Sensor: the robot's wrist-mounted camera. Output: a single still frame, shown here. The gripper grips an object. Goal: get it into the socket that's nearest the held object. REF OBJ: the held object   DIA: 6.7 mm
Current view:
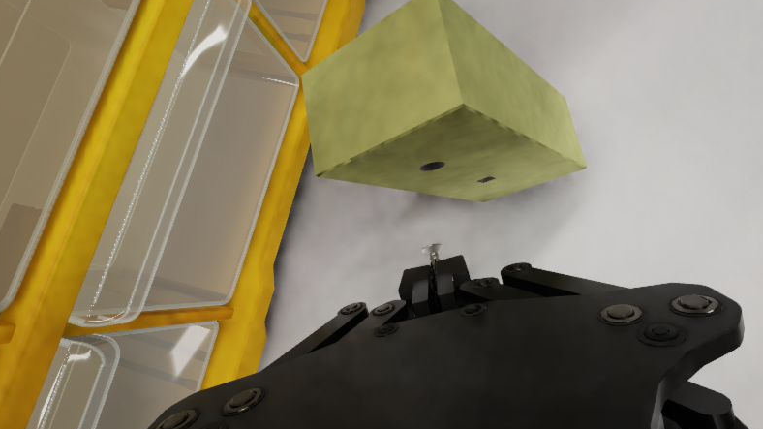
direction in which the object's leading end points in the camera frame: [-0.21, -0.91, 0.35]
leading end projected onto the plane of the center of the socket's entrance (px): (416, 172)
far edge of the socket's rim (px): (432, 169)
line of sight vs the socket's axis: 73 degrees
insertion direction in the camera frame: [-0.20, -0.95, 0.25]
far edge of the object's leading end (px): (432, 248)
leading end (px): (431, 246)

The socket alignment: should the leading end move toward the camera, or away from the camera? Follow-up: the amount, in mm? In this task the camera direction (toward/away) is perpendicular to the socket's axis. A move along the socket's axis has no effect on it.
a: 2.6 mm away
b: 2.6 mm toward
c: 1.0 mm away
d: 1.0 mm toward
b

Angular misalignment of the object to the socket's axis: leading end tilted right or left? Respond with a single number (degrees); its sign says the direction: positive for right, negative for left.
-1

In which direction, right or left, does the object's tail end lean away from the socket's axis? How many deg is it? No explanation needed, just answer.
right, 1 degree

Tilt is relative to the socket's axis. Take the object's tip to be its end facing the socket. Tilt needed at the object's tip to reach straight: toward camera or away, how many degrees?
Toward, 6°
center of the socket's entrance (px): (432, 166)
